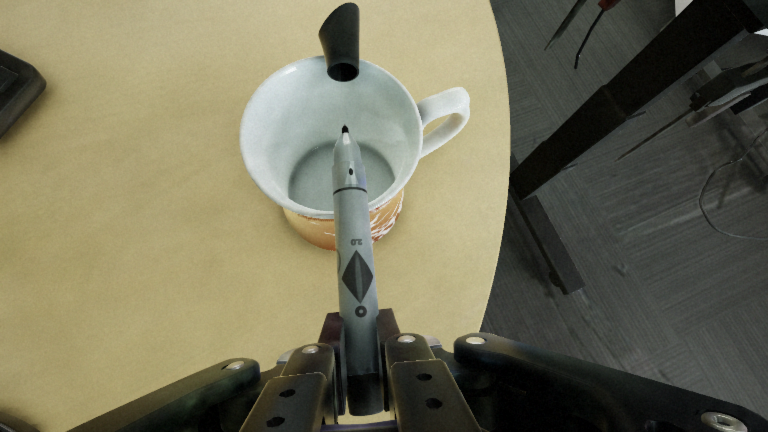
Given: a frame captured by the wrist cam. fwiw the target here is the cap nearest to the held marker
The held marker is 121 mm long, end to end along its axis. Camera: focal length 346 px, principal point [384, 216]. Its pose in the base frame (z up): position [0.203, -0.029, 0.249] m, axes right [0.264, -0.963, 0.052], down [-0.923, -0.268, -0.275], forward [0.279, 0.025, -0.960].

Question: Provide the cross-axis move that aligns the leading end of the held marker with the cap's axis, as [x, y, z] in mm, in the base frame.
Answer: [-0.1, 0.3, -2.6]

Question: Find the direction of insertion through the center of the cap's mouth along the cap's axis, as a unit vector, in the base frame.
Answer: [0.95, 0.31, 0.01]

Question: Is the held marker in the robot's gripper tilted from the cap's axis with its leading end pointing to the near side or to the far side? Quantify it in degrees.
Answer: 5° to the far side

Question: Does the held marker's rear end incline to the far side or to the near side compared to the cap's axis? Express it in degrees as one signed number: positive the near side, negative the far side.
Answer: 5

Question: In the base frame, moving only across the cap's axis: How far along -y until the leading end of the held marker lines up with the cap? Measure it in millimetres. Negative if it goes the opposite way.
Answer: 0

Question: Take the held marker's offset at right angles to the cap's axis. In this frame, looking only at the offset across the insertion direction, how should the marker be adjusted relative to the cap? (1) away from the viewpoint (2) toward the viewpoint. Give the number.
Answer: 1

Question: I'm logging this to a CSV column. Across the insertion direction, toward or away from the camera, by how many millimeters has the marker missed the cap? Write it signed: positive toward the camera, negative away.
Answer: 3
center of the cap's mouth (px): [343, 72]
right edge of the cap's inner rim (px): [357, 72]
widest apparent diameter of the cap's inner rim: 28 px
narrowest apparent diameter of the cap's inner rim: 18 px
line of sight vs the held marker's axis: 55°
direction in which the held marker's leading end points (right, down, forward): [-0.10, -0.94, 0.34]
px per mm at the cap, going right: 2.0
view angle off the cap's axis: 52°
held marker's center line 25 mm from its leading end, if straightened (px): [345, 172]
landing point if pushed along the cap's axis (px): [343, 68]
